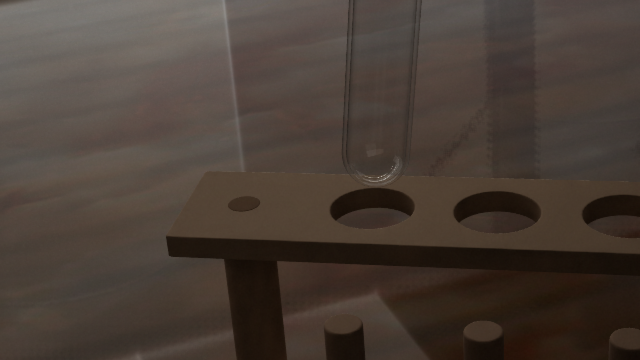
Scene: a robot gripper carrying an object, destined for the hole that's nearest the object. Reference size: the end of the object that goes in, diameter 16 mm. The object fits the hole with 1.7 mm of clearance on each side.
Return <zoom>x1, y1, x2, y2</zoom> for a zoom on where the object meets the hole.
<zoom>230, 0, 580, 350</zoom>
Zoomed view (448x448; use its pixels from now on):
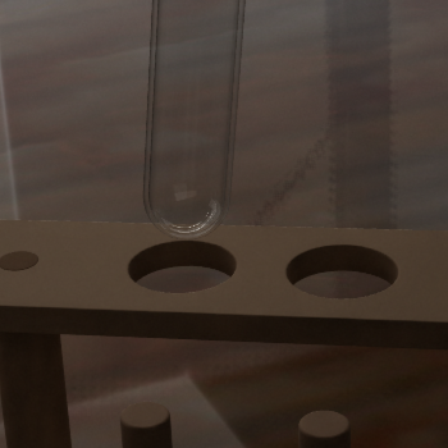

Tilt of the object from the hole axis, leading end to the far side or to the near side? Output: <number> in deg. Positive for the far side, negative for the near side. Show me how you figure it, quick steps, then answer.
If it were straight, the object would be seen about 63° from end-on
It's seen about 64° from end-on
Its tail end leans 64 - 63 = 1° to the far side, so its leading end points to the near side
Final answer: -1

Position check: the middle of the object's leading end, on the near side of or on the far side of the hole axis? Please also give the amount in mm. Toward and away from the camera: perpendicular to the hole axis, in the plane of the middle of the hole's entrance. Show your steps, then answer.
Leading end at (184, 235), hole at (182, 265)
Gap along the axis ≈ 2.8 mm
Pushed straight in, it lands at (185, 249)
Its miss has a component of 16.6 px to the far side
Scale that way ≈ 2.56 px/mm
Offset = 16.6 / 2.56 = 6.5 mm
Final answer: far side, 6.5 mm

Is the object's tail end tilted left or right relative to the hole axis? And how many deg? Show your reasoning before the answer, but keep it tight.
Leading end at (184, 235)
30 mm back along its center line: (193, 82)
If it were straight, that would be at (175, 84)
The difference has a component of 18.5 px right
At about 5.69 px/mm, that's 18.5 / 5.69 = 3.3 mm
Its tail end leans asin(3.3 / 30) = 6° that way, so its leading end points left
Final answer: right, 6 degrees
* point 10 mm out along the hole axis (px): (179, 216)
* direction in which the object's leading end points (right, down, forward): [-0.04, 0.90, 0.44]
